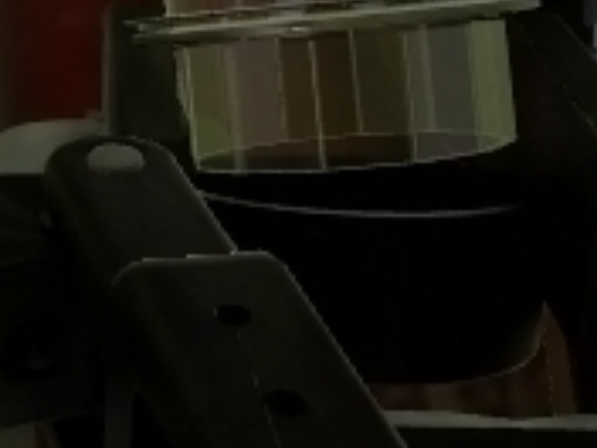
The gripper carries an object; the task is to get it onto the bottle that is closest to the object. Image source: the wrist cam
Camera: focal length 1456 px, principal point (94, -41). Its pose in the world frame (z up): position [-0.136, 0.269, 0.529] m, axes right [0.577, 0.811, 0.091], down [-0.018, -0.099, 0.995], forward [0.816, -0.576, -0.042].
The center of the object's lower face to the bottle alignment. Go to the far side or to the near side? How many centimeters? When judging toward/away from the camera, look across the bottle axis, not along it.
Can't tell exactly from this view: somewhere between 0.50 cm to the near side and 0.90 cm to the far side. I'd look again from closer, or from another side.
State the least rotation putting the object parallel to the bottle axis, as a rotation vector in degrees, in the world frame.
[-7, 1, 0]
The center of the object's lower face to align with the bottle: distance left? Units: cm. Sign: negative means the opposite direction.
0.02
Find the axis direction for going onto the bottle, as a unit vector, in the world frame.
[0.00, 0.00, -1.00]
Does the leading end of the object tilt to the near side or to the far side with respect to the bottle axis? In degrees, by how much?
2° to the near side
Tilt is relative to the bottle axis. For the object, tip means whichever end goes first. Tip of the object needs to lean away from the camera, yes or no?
Yes
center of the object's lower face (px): (348, 179)
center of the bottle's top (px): (343, 150)
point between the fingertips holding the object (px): (320, 75)
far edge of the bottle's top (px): (342, 135)
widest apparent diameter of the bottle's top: 331 px
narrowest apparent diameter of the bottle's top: 34 px
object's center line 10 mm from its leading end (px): (345, 274)
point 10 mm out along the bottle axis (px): (352, 246)
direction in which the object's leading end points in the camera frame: [0.03, -1.00, -0.01]
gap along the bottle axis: 0.30 cm
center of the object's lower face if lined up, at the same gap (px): (346, 179)
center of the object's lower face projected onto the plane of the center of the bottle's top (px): (345, 151)
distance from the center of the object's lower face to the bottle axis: 0.05 cm
